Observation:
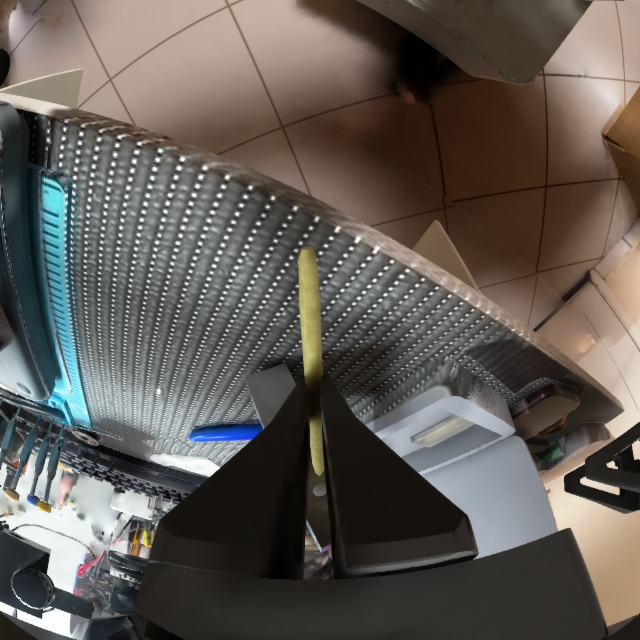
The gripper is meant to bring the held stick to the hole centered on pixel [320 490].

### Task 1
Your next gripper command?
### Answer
Swing the held stick's rear end 16° toward the viewer, pivoting on its leading end. Shift the held stick 7 mm toward the viewer. Then guide it straight in.
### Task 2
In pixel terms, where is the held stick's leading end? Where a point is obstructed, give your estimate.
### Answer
(319, 474)
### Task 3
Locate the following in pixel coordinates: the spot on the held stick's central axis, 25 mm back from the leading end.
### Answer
(317, 442)
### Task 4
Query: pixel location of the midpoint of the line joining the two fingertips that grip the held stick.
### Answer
(314, 390)
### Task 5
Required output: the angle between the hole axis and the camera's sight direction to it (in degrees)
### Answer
14
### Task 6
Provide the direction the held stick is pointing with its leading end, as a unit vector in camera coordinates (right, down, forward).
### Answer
[0.03, 0.87, 0.50]
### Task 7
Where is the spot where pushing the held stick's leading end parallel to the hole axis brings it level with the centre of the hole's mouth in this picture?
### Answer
(319, 475)
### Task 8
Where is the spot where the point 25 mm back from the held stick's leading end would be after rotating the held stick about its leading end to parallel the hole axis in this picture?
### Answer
(319, 456)
